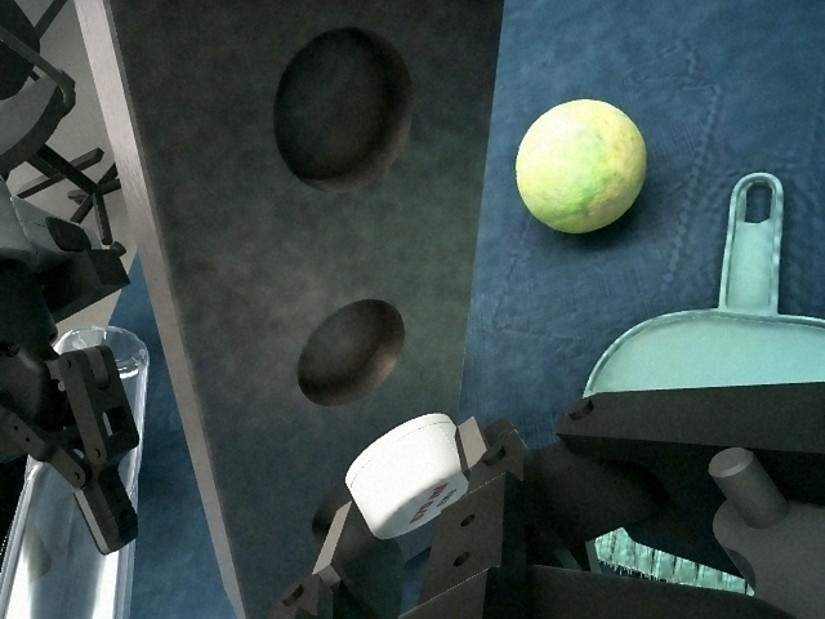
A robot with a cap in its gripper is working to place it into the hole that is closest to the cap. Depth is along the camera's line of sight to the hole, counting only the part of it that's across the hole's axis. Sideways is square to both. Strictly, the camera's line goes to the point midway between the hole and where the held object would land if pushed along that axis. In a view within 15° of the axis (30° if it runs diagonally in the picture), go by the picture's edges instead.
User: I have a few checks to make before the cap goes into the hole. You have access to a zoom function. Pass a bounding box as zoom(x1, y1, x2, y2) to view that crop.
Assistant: zoom(210, 260, 550, 600)
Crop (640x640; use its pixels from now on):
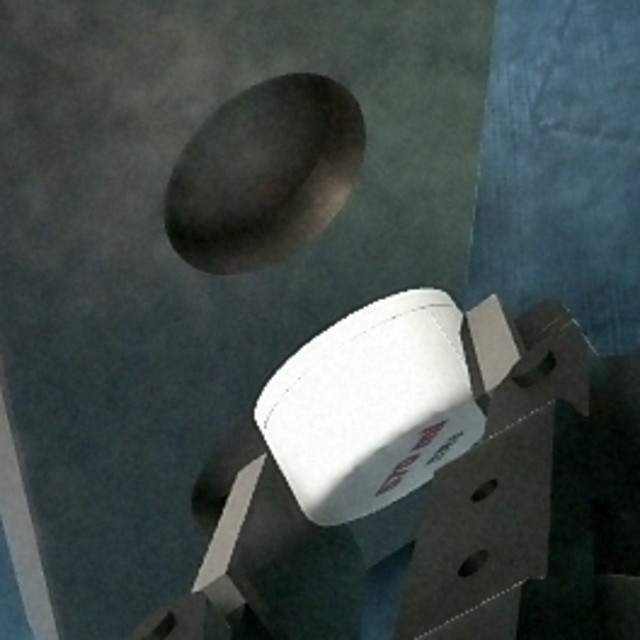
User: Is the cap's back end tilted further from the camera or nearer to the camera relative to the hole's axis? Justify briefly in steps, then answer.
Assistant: If it were straight, the cap would be seen about 57° from end-on
It's seen about 70° from end-on
Its back end leans 70 - 57 = 13° further from the camera, so its leading end points nearer to the camera
Final answer: Further
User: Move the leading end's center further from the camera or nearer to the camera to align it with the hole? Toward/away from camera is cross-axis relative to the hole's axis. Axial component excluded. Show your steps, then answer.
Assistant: Leading end at [354, 357], hole at [270, 177]
Gap along the axis ≈ 29.1 mm
Pushed straight in, it lands at [253, 243]
Its miss has a component of 36.9 px further from the camera
Scale that way ≈ 4.23 px/mm
Offset = 36.9 / 4.23 = 8.7 mm
Final answer: Nearer
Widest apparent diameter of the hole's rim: 237 px
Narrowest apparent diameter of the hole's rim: 159 px
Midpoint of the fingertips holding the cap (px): [411, 452]
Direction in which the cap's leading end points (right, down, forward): [-0.51, -0.69, 0.51]
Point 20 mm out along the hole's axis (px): [340, 249]
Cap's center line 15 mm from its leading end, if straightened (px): [416, 428]
